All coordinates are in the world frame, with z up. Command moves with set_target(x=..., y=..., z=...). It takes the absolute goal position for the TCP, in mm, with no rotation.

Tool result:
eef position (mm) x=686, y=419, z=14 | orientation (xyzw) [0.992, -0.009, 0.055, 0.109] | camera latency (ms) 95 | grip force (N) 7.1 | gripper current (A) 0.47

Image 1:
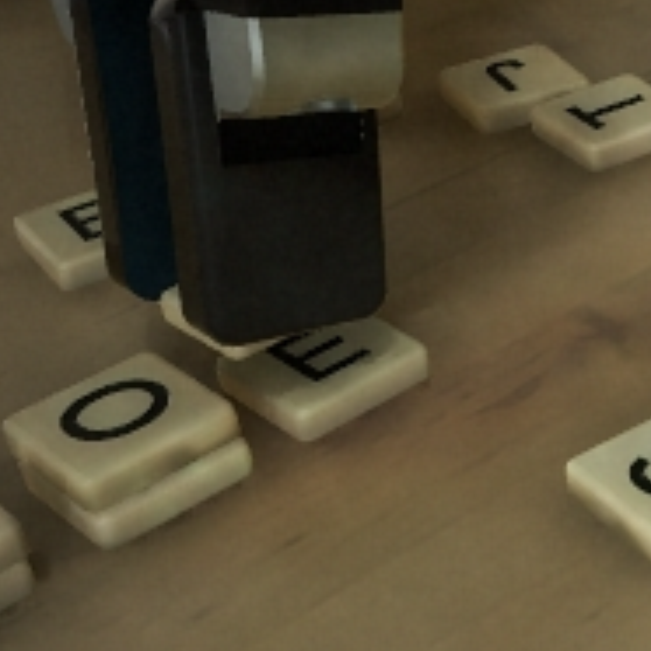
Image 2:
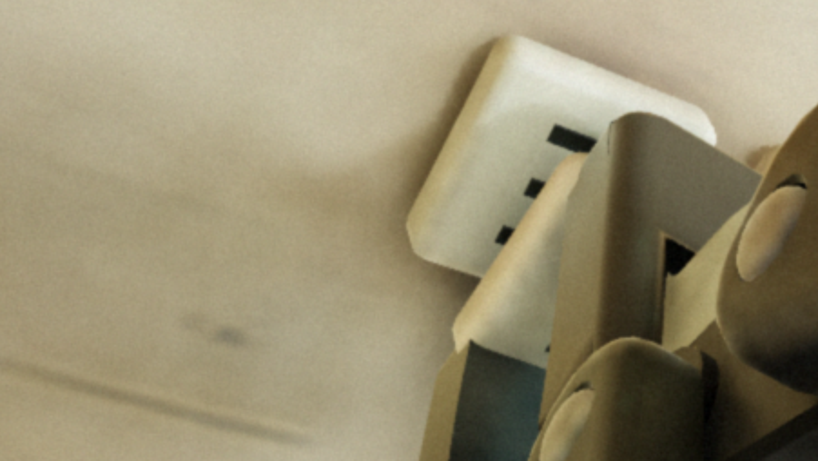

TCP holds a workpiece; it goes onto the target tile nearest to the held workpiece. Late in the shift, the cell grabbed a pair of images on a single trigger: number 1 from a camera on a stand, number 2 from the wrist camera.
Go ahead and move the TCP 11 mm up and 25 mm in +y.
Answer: set_target(x=686, y=444, z=25)
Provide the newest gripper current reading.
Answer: 0.47 A
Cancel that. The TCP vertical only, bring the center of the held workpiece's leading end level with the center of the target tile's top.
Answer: set_target(x=686, y=419, z=7)
